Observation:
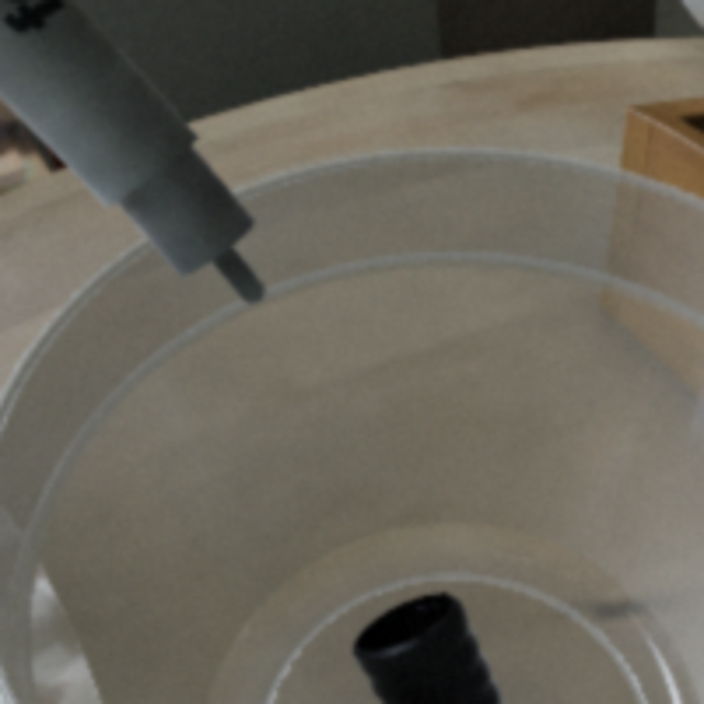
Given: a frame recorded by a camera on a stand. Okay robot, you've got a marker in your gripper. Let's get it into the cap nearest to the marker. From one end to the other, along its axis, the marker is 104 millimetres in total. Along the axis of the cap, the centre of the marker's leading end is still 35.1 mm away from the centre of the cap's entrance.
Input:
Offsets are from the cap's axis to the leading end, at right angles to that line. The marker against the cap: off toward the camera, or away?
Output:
away
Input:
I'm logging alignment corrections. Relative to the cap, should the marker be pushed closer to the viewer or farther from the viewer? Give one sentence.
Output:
It should be pushed closer to the viewer.
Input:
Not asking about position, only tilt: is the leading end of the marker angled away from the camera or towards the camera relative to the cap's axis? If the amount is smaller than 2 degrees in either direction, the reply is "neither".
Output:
away
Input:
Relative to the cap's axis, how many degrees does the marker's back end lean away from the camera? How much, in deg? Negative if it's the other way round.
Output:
-22
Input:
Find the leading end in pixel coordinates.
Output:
(260, 301)
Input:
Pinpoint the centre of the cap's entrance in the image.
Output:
(404, 622)
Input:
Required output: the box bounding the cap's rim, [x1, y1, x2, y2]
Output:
[357, 594, 452, 651]
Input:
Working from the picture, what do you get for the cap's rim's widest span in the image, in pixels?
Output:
105 px
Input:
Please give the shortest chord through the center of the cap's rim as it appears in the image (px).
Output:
35 px
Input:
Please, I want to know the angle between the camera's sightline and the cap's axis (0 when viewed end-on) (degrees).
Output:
71 degrees
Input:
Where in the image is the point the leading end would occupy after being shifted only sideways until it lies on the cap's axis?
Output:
(233, 310)
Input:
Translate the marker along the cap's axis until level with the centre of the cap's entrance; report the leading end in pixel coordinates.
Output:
(422, 598)
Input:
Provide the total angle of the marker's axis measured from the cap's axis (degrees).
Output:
23 degrees
